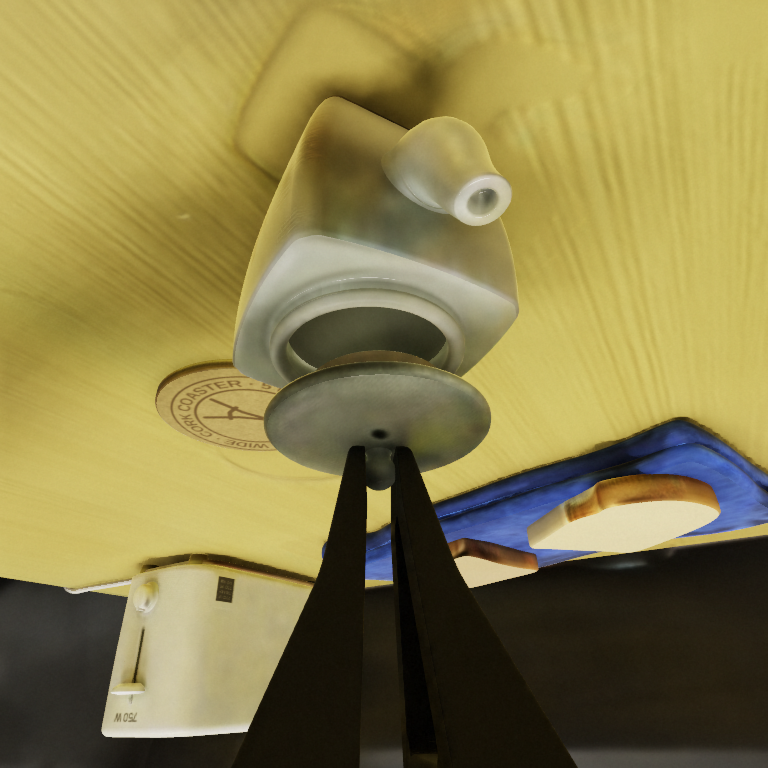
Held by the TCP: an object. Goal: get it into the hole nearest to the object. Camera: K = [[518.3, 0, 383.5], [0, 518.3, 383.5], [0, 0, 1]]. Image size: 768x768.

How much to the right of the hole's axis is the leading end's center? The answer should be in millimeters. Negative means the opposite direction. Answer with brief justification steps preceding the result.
Leading end at (377,391), hole at (368,361)
Gap along the axis ≈ 3.2 mm
Pushed straight in, it lands at (376,380)
Its miss has a component of 7.9 px to the right
Scale that way ≈ 3.92 px/mm
Offset = 7.9 / 3.92 = 2.0 mm
=> 2.0
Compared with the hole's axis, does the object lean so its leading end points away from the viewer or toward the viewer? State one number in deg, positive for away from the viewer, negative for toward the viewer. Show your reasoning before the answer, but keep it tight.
Leading end at (377,391)
20 mm back along its center line: (378,462)
If it were straight, that would be at (378,463)
The difference has a component of 0.8 px toward the viewer
At about 1.65 px/mm, that's 0.8 / 1.65 = 0.5 mm
Its rear end leans asin(0.5 / 20) = 1° that way, so its leading end points away from the viewer
=> 1
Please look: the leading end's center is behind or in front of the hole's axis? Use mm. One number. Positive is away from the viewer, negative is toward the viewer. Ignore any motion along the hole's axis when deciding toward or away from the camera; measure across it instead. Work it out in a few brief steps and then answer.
Leading end at (377,391), hole at (368,361)
Gap along the axis ≈ 3.2 mm
Pushed straight in, it lands at (376,380)
Its miss has a component of 19.0 px away from the viewer
Scale that way ≈ 2.13 px/mm
Offset = 19.0 / 2.13 = 8.9 mm
=> 8.9
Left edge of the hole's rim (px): (285,362)
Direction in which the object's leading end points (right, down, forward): [-0.03, -0.84, 0.54]
